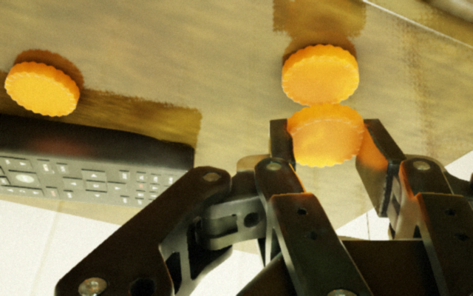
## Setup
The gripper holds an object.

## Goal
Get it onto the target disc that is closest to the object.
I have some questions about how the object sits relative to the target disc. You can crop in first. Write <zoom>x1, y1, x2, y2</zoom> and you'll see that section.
<zoom>260, 50, 410, 200</zoom>
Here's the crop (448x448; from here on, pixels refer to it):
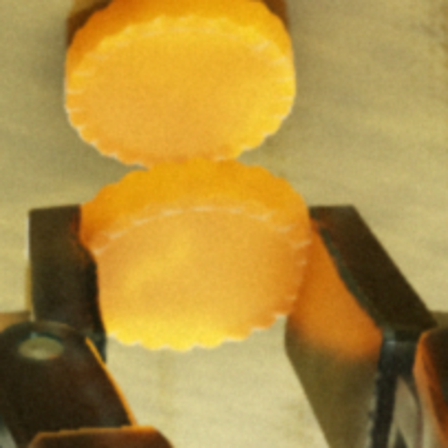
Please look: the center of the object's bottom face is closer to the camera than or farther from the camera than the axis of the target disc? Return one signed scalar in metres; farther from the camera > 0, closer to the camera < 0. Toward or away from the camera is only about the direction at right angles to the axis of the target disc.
0.002
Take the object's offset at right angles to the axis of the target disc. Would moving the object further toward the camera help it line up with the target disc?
Yes
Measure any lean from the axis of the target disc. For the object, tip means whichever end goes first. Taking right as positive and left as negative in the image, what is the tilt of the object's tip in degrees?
-4°
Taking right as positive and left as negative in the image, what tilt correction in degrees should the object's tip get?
4°
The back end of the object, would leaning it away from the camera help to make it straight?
Yes
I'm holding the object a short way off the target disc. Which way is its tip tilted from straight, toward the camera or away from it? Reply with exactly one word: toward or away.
away
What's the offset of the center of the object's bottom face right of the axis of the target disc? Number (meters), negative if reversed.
0.000
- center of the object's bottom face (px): (186, 239)
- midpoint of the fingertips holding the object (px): (183, 273)
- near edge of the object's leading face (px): (181, 156)
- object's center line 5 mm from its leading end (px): (190, 269)
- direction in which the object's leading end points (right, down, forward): [0.01, -0.79, 0.61]
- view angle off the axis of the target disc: 48°
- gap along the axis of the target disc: 0.023 m
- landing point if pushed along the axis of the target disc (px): (180, 108)
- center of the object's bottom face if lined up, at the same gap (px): (184, 231)
